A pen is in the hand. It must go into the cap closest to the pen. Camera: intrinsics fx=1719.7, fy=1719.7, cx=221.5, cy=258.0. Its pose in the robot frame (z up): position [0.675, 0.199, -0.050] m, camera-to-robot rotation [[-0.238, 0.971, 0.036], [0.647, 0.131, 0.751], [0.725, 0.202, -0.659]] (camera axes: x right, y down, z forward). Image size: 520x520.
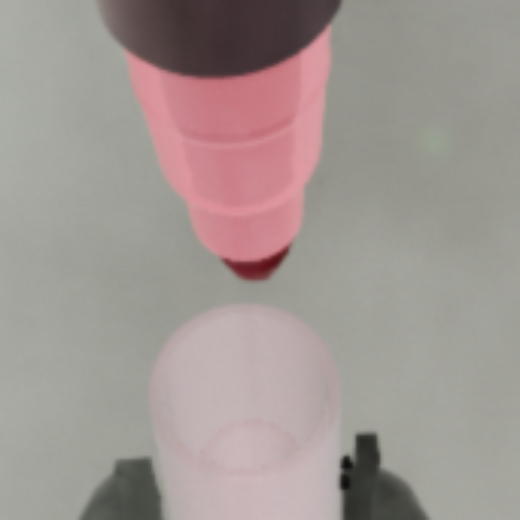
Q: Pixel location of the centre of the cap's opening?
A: (244, 389)
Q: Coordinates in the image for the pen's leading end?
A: (258, 269)
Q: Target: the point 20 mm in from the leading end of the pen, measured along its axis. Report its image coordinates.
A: (236, 62)
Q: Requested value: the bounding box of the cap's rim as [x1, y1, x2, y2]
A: [161, 314, 326, 468]
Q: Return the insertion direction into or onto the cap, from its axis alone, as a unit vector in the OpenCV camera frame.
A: [0.05, 0.45, 0.89]
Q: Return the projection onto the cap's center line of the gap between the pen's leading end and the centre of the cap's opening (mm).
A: 16.5 mm
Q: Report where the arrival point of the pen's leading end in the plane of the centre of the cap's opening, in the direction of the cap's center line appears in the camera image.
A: (265, 380)
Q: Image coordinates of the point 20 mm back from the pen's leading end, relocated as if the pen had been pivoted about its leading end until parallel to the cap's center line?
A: (246, 80)
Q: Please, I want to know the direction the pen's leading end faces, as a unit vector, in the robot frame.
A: [0.49, 0.76, -0.42]
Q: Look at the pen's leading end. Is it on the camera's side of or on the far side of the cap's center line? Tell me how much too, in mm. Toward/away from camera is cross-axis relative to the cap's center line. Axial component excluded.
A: Far side, 0.6 mm
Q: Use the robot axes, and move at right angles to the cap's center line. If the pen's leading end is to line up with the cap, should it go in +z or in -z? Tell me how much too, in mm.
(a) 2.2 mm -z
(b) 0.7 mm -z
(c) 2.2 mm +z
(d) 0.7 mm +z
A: b
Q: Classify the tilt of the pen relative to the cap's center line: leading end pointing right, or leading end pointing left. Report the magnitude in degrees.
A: Right, 1 degree
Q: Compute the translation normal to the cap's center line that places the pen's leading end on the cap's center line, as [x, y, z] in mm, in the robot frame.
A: [0.9, -1.0, -0.7]
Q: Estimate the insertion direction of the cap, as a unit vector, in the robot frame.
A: [0.45, 0.76, -0.46]
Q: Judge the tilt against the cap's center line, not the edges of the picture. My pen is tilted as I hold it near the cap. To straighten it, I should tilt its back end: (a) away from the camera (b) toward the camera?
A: b
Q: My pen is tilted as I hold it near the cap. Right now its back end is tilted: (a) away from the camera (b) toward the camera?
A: a
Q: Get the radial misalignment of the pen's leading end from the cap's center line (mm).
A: 1.5 mm
